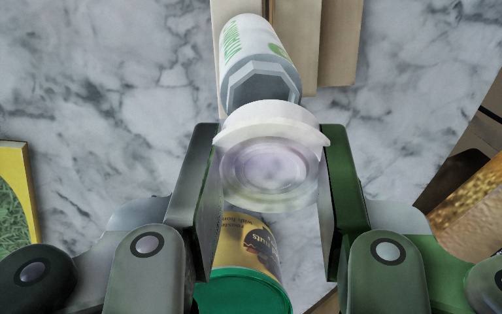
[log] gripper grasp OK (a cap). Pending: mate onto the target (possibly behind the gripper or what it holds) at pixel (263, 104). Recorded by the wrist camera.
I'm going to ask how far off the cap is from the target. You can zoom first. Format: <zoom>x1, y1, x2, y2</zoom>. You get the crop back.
<zoom>160, 60, 370, 270</zoom>
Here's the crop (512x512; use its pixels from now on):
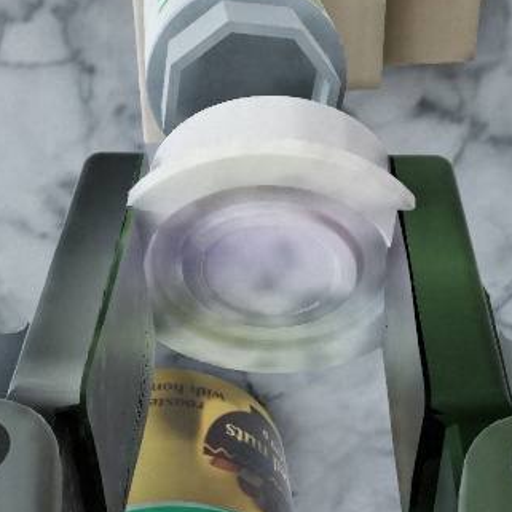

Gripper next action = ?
Tilt the cap's back end 11° right and 14° towards the camera, pivoting on its leading end. Move the cap 3.1 mm towards the camera. Then guide it straight on.

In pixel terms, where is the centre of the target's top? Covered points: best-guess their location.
(251, 107)

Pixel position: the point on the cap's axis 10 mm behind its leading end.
(269, 256)

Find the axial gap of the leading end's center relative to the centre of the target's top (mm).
18.4 mm

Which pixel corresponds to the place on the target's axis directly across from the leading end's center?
(267, 168)

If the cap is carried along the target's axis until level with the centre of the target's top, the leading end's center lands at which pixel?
(255, 128)
